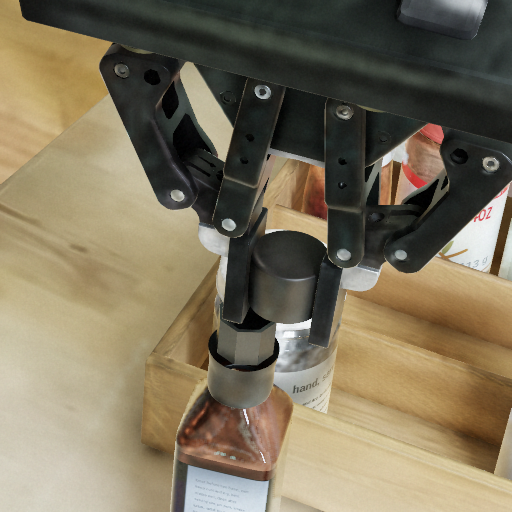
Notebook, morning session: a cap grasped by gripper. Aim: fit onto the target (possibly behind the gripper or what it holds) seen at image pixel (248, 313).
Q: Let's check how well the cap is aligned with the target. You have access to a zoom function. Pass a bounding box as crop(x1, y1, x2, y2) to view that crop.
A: crop(180, 220, 370, 410)
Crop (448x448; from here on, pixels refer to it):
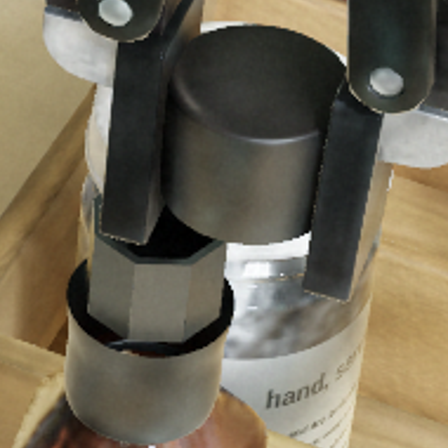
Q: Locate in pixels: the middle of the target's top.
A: [160, 219]
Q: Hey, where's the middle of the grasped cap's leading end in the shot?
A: [247, 186]
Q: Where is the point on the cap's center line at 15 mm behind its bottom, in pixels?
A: [257, 107]
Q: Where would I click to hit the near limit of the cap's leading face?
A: [240, 245]
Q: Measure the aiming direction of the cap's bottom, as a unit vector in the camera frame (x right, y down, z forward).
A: [-0.08, 0.77, 0.63]
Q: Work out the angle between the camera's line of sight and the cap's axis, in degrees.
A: 49 degrees
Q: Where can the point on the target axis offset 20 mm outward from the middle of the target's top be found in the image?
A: [172, 118]
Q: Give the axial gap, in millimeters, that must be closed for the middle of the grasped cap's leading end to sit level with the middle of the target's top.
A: 14 mm
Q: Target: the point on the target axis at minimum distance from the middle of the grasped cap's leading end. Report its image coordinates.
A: [168, 148]
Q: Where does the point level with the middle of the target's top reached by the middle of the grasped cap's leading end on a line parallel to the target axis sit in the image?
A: [237, 257]
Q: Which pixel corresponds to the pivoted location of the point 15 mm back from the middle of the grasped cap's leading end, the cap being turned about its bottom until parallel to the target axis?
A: [257, 107]
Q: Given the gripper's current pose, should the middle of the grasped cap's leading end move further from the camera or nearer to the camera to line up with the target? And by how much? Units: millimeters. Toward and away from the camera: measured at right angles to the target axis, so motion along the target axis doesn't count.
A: further, 6 mm
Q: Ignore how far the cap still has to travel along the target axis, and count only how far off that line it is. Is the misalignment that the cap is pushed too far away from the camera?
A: No
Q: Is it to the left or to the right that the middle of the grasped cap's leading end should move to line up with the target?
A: left
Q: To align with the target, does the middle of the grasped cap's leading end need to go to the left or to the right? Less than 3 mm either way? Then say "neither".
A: left
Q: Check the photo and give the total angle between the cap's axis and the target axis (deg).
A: 0 degrees
